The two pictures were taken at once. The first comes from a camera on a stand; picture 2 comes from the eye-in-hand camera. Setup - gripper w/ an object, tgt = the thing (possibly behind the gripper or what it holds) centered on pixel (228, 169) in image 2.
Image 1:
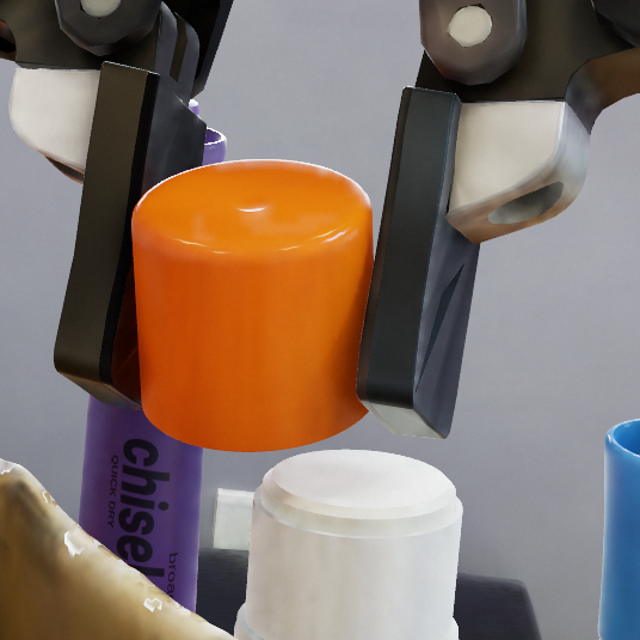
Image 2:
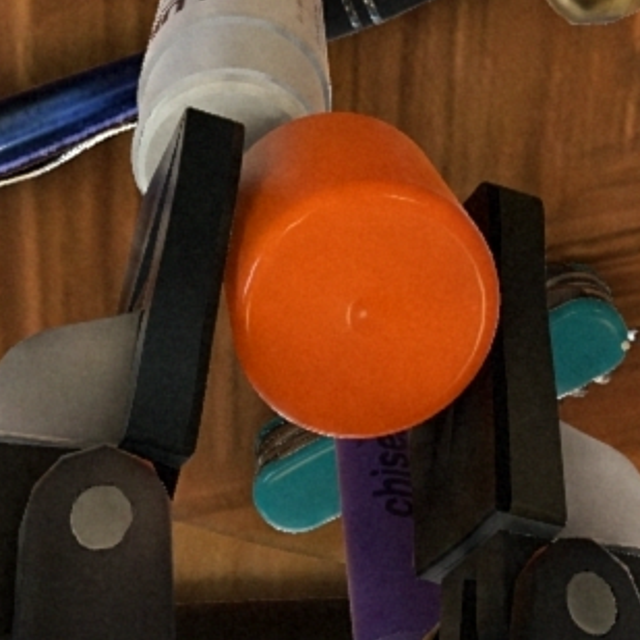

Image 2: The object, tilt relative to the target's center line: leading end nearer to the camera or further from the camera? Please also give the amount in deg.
9.2 deg further
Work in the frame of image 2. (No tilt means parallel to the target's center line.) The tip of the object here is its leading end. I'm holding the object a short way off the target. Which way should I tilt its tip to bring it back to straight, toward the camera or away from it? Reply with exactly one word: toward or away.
toward
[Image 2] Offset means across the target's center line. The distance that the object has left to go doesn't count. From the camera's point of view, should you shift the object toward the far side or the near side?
The near side
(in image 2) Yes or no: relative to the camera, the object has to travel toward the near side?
Yes
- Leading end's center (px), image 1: (260, 397)
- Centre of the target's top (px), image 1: (361, 476)
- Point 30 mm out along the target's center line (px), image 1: (380, 230)
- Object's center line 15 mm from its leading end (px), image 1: (252, 282)
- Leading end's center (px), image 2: (332, 222)
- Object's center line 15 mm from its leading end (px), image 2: (356, 275)
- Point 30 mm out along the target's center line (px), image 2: (220, 315)
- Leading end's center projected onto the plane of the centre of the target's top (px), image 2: (328, 188)
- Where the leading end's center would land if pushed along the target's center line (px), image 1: (255, 463)
